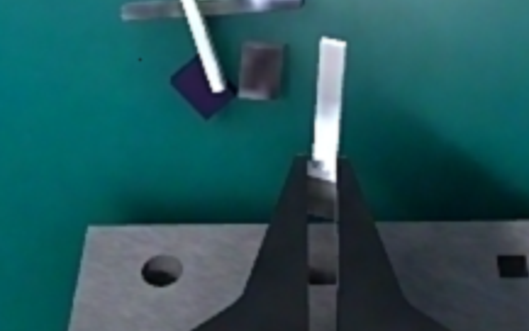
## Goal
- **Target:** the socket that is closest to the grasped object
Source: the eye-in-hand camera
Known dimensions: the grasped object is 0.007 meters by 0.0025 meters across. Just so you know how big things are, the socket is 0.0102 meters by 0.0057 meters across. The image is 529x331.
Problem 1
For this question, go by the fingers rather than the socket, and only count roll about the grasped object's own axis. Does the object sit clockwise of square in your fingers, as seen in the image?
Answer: Yes
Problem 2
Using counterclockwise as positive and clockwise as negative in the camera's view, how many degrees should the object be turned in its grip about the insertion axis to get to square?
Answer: +16°
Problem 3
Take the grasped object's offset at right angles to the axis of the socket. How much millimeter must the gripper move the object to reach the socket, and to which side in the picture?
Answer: 2 mm to the right
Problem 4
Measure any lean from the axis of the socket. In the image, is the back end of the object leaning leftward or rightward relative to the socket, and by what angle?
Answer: Rightward, 4°
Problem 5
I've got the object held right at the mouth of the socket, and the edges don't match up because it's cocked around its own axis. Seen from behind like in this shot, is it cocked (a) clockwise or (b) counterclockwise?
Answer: a
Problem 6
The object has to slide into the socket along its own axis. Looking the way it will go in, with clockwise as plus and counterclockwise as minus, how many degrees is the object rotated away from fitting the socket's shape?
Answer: +16°
